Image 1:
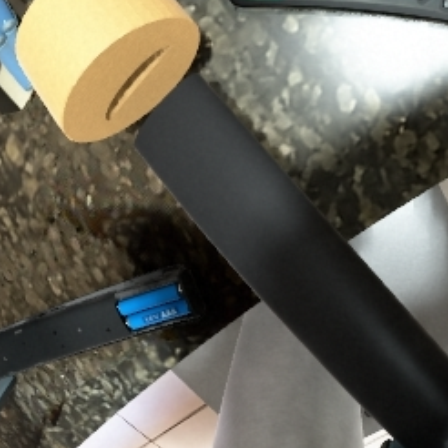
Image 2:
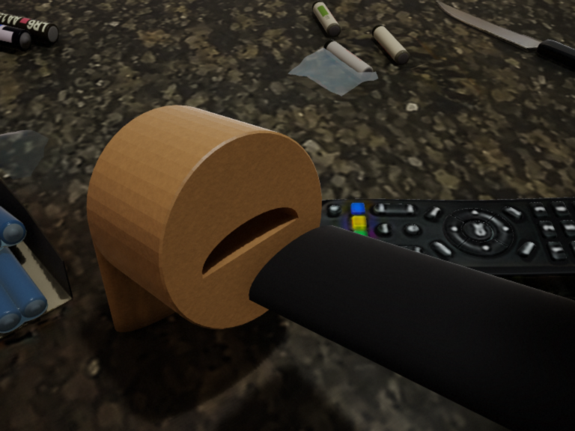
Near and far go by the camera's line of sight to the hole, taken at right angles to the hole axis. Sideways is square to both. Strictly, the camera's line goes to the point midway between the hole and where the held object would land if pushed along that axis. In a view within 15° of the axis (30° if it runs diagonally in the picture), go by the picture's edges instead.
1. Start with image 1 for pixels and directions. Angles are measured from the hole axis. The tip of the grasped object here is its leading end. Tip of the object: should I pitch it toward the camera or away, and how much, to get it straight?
Toward, 4.9°

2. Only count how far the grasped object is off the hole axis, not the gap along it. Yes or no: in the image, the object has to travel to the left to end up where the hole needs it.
Yes

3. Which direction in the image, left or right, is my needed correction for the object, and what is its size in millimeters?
Left, 1.6 mm

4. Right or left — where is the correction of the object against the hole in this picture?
Left
